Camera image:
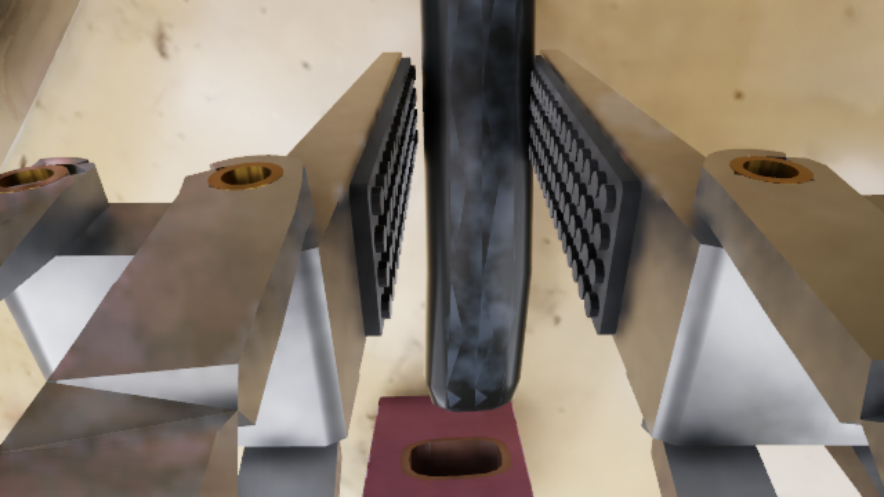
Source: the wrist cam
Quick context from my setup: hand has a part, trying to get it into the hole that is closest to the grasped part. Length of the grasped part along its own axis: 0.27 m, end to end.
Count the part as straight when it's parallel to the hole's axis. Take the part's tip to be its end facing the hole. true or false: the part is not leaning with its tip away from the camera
false
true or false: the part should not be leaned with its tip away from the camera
true
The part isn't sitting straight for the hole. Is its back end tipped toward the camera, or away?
Toward
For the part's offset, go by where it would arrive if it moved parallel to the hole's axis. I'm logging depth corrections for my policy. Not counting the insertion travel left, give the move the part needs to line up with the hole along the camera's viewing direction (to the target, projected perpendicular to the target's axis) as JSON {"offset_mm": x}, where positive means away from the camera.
{"offset_mm": 3.3}
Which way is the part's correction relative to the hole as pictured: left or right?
Left
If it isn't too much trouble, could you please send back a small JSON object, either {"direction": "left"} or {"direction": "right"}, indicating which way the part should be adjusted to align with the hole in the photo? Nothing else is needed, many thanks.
{"direction": "left"}
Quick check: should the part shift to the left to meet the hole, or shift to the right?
It should shift to the left.
